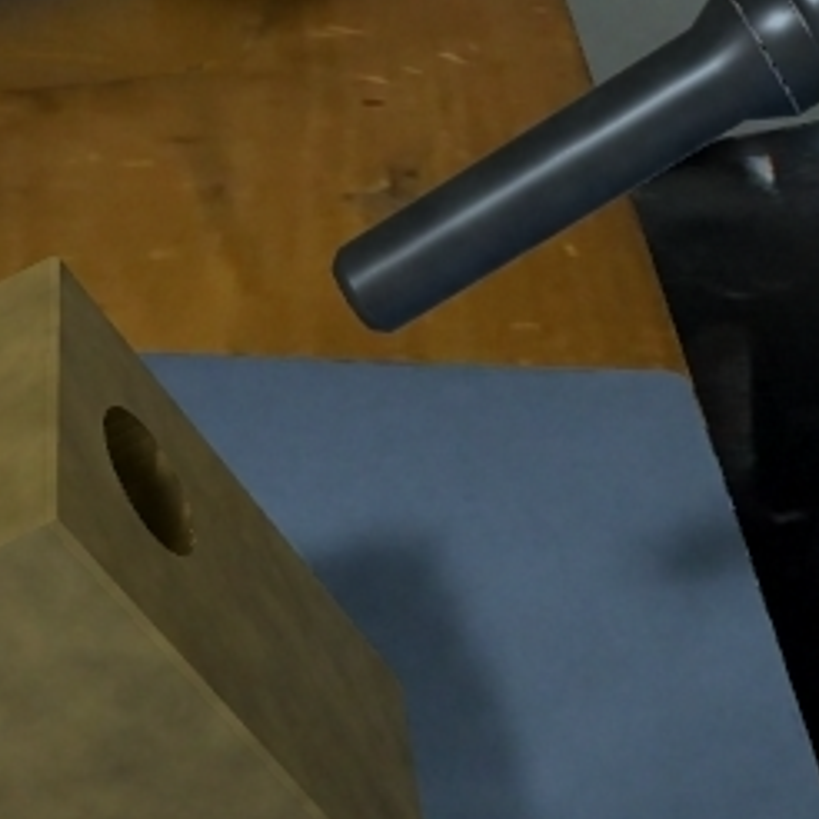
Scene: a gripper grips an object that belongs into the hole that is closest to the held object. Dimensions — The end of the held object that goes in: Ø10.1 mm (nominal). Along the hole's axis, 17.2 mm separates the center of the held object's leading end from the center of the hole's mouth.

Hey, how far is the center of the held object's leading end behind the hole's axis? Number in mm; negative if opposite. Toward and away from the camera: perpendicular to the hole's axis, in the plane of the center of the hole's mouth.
1.9
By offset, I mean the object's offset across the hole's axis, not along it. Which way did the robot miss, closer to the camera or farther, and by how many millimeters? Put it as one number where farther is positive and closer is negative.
+1.9 mm
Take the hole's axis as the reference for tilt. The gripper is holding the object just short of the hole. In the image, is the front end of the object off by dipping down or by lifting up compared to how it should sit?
down
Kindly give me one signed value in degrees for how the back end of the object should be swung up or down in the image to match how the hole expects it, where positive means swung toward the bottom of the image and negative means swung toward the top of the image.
+5°
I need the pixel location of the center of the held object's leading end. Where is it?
[353, 298]
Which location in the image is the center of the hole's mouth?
[150, 480]
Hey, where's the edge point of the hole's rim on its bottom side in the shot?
[189, 555]
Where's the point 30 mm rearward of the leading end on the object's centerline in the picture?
[744, 58]
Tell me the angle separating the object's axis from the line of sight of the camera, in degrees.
79°
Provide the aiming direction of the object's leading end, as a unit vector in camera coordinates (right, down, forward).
[-0.86, 0.51, 0.08]
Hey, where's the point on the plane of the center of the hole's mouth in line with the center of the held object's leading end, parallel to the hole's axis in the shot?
[124, 411]
